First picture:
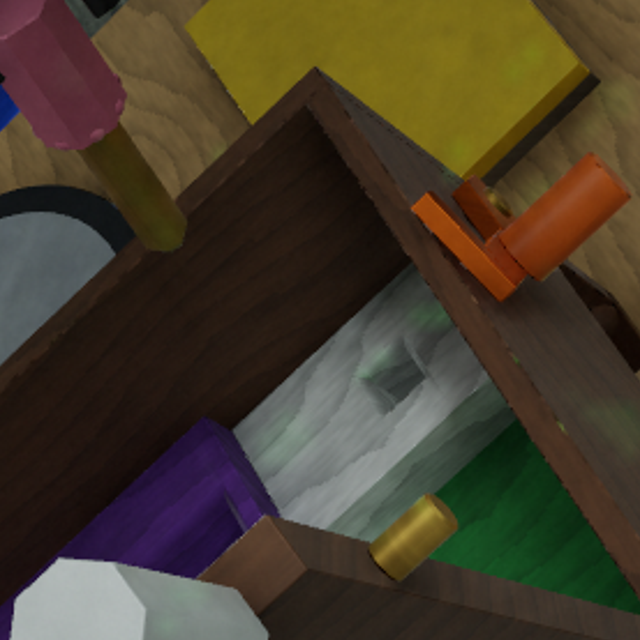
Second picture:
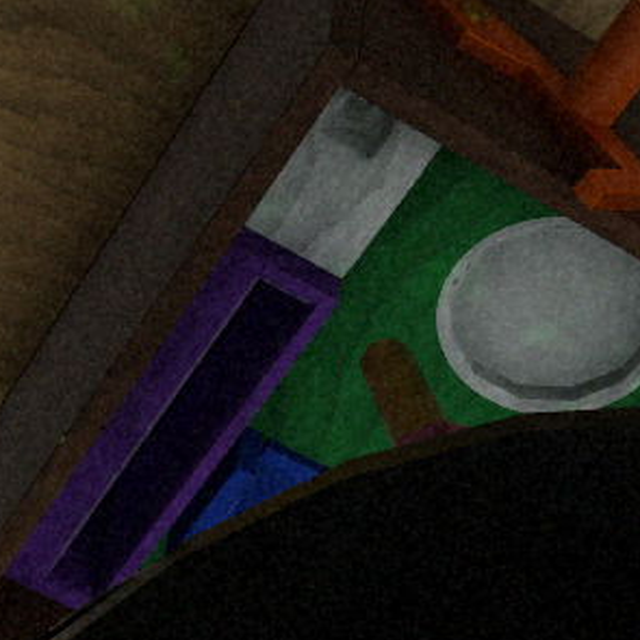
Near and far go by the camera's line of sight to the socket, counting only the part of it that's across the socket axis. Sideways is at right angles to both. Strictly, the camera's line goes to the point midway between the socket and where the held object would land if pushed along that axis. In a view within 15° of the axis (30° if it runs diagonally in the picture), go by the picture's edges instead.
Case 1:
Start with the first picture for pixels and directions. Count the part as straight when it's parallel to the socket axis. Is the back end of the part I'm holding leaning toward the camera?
Yes.

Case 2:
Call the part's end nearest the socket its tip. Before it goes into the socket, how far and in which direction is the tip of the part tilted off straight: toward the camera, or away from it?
10.4° away from the camera

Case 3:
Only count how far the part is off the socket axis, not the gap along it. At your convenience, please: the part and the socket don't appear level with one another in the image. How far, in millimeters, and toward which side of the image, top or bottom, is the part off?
Toward the bottom, 1.4 mm

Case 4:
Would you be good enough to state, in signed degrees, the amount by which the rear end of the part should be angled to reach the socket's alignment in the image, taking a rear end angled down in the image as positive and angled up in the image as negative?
+13.3°

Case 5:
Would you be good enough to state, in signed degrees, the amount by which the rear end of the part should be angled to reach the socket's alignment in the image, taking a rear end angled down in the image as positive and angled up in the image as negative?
+13.3°

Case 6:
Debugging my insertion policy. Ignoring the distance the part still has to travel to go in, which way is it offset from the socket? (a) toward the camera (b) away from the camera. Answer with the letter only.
a
